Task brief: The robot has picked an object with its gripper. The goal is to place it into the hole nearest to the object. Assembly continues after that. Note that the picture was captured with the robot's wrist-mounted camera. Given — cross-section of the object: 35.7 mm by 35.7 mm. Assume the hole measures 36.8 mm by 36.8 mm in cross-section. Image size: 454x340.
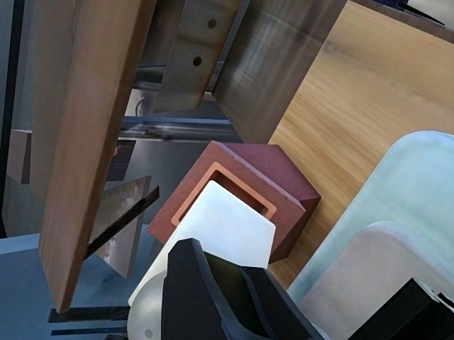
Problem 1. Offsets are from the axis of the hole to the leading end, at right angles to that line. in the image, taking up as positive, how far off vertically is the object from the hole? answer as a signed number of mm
-1.8 mm
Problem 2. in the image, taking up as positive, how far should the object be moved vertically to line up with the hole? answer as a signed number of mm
+1.8 mm
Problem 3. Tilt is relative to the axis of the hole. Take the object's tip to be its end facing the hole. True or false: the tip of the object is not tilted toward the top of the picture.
False
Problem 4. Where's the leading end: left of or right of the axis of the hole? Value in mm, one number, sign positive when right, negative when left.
3.7
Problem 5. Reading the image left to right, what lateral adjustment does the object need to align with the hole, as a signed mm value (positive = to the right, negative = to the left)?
-3.7 mm
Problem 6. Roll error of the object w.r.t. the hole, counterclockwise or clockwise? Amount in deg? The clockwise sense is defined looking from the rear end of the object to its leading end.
Counterclockwise, 1°
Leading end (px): (222, 231)
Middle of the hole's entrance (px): (222, 215)
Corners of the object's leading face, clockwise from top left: (212, 178), (276, 225), (231, 282), (170, 237)
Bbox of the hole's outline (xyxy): [177, 168, 269, 261]
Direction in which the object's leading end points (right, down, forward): [0.14, -0.16, 0.98]
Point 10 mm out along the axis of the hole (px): (220, 218)
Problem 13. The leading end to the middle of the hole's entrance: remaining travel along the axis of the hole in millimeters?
Hard to tell when looking along the axis: about 28 to 47 mm. A side view would settle it.
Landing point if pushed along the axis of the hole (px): (229, 218)
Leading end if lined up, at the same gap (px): (213, 227)
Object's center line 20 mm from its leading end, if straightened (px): (215, 243)
